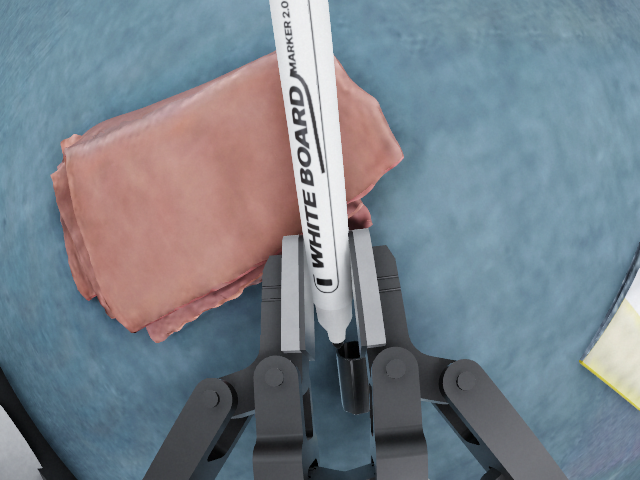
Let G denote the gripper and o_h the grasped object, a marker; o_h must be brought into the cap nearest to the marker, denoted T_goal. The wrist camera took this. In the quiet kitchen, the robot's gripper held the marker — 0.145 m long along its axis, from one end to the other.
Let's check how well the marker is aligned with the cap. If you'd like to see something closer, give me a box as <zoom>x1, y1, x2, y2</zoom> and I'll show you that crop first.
<zoom>300, 260, 420, 380</zoom>
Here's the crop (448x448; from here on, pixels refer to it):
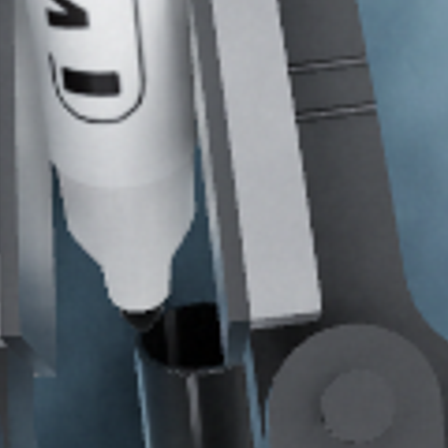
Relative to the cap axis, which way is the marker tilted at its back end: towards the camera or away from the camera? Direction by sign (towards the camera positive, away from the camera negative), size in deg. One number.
14
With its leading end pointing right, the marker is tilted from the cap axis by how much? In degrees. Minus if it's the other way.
-1
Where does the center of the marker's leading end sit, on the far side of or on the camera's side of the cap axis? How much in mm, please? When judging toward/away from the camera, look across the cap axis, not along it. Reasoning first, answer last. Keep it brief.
Leading end at x=142, y=327, cap at x=200, y=334
Gap along the axis ≈ 3.1 mm
Pushed straight in, it lands at x=145, y=350
Its miss has a component of 9.5 px towards the camera
Scale that way ≈ 4.94 px/mm
Offset = 9.5 / 4.94 = 1.9 mm
=> camera's side, 1.9 mm
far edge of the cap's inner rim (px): x=195, y=304
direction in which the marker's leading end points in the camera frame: [0.11, 0.88, 0.46]
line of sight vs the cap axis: 57°
